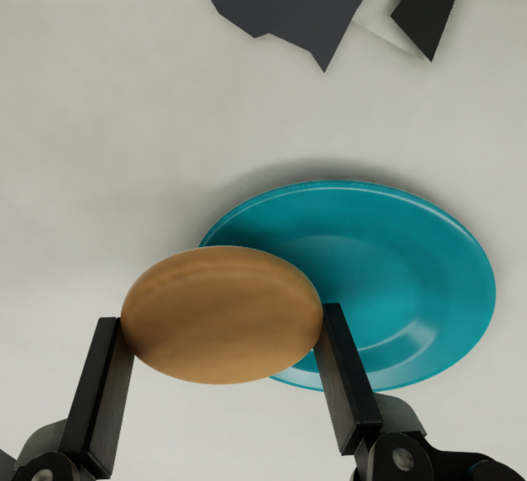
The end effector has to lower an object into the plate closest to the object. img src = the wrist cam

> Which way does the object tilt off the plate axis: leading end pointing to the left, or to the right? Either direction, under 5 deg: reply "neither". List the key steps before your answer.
Leading end at [222, 313]
10 mm back along its center line: [223, 338]
If it were straight, that would be at [215, 336]
The difference has a component of 7.9 px to the right
At about 3.07 px/mm, that's 7.9 / 3.07 = 2.6 mm
Its tail end leans asin(2.6 / 10) = 15° that way, so its leading end points to the left
=> Left

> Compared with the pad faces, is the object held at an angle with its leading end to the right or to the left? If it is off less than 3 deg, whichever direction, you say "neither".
neither

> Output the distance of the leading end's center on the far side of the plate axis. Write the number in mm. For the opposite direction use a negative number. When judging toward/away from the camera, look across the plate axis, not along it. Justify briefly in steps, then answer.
Leading end at [222, 313], plate at [325, 313]
Gap along the axis ≈ 9.8 mm
Pushed straight in, it lands at [229, 293]
Its miss has a component of 1.1 px nearer to the camera
Scale that way ≈ 1.93 px/mm
Offset = 1.1 / 1.93 = 0.6 mm
=> -0.6

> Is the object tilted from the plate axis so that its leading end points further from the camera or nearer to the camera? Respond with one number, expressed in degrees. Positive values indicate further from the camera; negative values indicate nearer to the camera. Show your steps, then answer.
If it were straight, the object would be seen about 50° from end-on
It's seen about 52° from end-on
Its tail end leans 52 - 50 = 2° further from the camera, so its leading end points nearer to the camera
=> -2

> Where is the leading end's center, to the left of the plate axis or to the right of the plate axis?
Left

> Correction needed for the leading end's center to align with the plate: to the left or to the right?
Right

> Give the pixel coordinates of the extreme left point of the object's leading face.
[129, 314]

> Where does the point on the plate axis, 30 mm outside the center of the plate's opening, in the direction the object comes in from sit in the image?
[325, 393]

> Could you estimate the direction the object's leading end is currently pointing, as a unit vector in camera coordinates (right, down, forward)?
[-0.03, -0.63, 0.77]

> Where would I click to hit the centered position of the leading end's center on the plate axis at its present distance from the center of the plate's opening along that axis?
[325, 335]
